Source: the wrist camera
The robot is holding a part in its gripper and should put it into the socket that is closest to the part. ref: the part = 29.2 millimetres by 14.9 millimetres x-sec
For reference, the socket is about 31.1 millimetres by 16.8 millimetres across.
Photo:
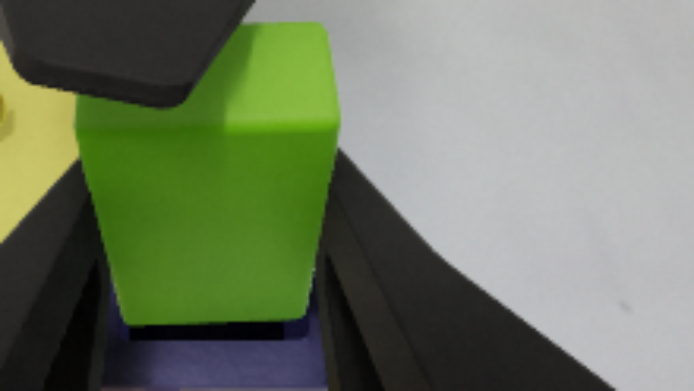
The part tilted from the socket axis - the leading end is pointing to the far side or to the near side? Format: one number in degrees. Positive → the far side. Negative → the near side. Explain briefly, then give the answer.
If it were straight, the part would be seen about 23° from end-on
It's seen about 22° from end-on
Its top leans 23 - 22 = 1° to the near side, so its leading end points to the far side
=> 1

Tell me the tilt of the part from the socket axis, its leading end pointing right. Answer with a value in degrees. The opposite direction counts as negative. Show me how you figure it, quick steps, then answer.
Leading end at (213, 279)
50 mm back along its center line: (208, 110)
If it were straight, that would be at (230, 105)
The difference has a component of 21.8 px left
At about 8.38 px/mm, that's 21.8 / 8.38 = 2.6 mm
Its top leans asin(2.6 / 50) = 3° that way, so its leading end points right
=> 3

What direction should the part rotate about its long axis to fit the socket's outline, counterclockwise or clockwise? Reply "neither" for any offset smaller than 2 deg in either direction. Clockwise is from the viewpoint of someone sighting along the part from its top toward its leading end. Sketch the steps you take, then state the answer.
Across its leading end, its midline runs from (125, 282) to (301, 275)
Matched to the socket, that would run from (125, 281) to (301, 277)
So it's rolled about 1° counterclockwise
=> neither

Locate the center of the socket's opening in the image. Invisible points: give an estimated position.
(213, 287)

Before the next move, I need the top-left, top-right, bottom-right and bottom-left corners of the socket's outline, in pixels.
(123, 238), (301, 238), (311, 340), (116, 341)

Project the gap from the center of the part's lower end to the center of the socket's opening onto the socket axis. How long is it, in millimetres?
3.4 mm

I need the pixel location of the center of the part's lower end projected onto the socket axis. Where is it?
(214, 278)

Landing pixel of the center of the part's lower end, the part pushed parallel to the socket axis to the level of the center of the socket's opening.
(212, 287)
